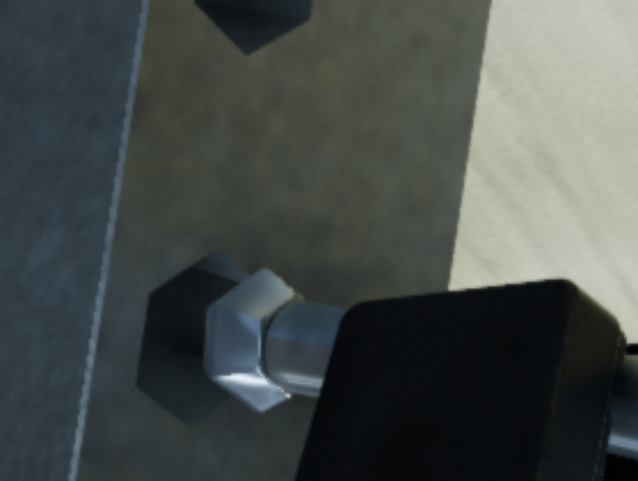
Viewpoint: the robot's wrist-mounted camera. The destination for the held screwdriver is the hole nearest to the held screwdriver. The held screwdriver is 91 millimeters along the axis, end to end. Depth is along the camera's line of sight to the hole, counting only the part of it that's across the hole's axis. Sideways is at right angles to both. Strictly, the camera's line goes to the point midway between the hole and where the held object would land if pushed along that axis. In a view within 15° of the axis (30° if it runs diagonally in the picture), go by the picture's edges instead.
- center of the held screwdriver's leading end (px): (240, 336)
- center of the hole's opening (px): (203, 337)
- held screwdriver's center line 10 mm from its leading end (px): (313, 349)
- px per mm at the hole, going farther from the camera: 7.7
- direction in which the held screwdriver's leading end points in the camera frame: [-0.62, 0.06, 0.78]
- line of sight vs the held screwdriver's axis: 39°
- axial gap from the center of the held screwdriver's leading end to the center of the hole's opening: 0.0067 m
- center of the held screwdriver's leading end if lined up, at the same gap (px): (254, 356)
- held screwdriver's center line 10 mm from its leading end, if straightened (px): (321, 365)
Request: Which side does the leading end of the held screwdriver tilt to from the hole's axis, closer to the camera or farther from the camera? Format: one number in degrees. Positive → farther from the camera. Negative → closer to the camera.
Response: 8
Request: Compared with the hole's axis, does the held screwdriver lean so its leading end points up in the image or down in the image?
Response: down
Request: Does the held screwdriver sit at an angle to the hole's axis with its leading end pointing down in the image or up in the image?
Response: down
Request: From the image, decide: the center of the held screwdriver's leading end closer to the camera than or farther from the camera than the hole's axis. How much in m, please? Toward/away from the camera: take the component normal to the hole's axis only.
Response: closer, 0.0026 m
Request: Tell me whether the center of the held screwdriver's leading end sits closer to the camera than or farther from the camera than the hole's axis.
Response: closer
